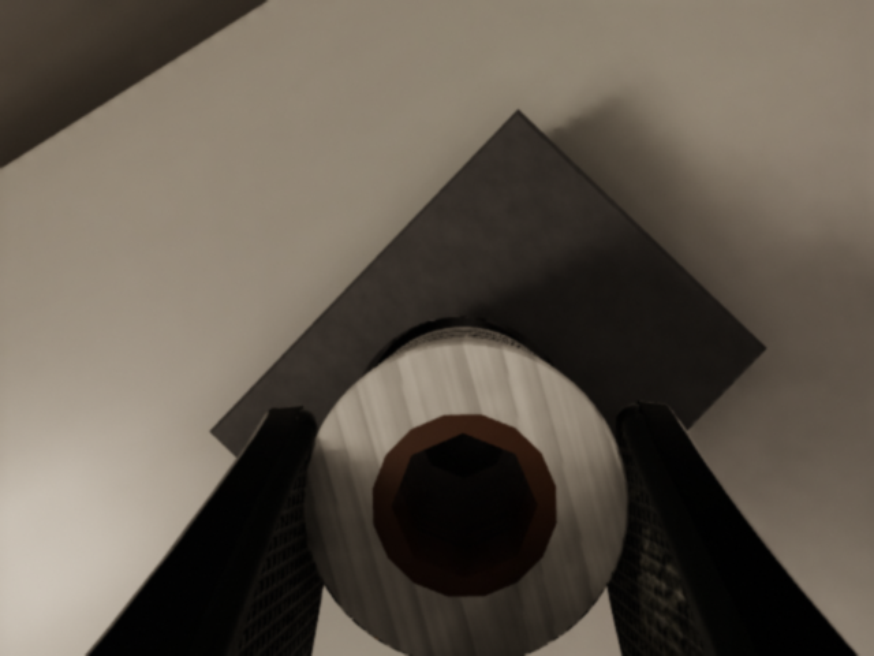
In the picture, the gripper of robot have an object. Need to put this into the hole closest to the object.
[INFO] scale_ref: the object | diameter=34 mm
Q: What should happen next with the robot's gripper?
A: It's lined up and straight, so guide it straight in.
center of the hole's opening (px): [461, 429]
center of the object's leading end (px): [463, 431]
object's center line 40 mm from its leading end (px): [464, 491]
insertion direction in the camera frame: [0.01, -0.01, 1.00]
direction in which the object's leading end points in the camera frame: [0.03, -0.03, 1.00]
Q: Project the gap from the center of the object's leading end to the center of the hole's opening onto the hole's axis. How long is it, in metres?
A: Hard to tell from nearly end-on: roughly 0.000 to 0.010 m. A side view would settle it.
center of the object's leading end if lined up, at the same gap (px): [462, 434]
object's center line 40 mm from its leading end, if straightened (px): [473, 481]
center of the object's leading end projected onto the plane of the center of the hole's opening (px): [462, 426]
